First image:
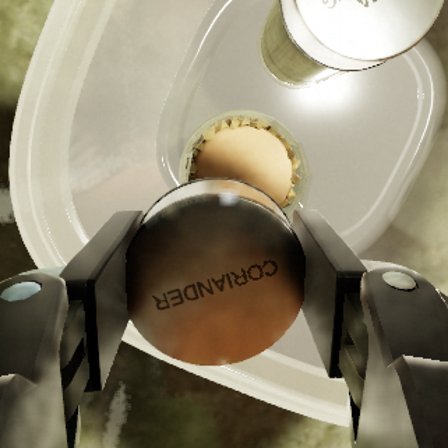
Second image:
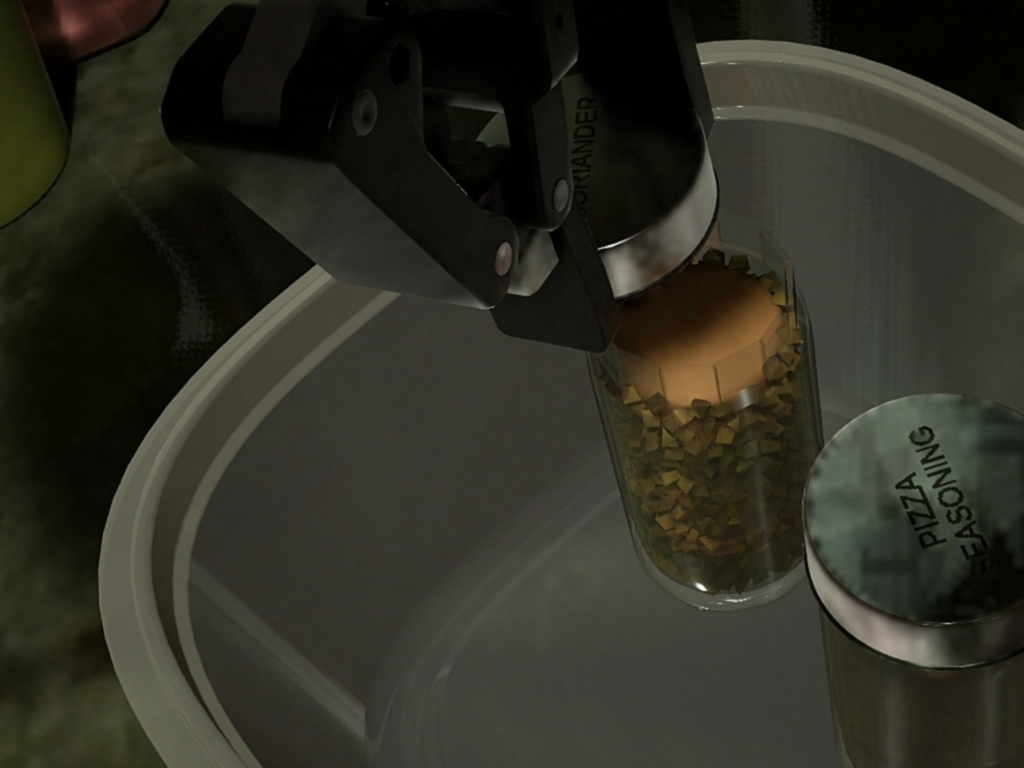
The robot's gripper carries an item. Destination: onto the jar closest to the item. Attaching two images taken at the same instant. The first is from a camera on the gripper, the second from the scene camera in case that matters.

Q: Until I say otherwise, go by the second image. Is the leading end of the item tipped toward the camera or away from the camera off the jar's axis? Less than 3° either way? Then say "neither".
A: neither
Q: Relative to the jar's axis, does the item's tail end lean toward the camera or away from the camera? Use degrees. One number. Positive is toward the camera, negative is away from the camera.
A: -1
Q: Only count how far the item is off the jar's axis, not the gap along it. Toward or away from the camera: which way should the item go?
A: Toward the camera
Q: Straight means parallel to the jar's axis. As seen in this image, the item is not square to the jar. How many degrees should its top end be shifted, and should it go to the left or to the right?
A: 3 degrees, to the right
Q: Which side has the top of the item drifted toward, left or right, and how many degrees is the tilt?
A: Left, 3°
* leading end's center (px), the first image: (215, 256)
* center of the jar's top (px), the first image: (246, 181)
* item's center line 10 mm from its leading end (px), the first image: (215, 274)
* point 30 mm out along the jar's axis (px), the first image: (259, 206)
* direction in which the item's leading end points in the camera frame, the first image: [-0.07, -0.15, 0.99]
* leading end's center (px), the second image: (598, 212)
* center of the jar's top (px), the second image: (688, 286)
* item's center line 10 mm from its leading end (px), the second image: (587, 175)
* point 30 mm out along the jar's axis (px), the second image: (668, 174)
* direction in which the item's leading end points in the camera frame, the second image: [0.23, 0.59, 0.78]
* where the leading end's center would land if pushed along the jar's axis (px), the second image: (602, 228)
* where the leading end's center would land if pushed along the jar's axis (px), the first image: (216, 250)
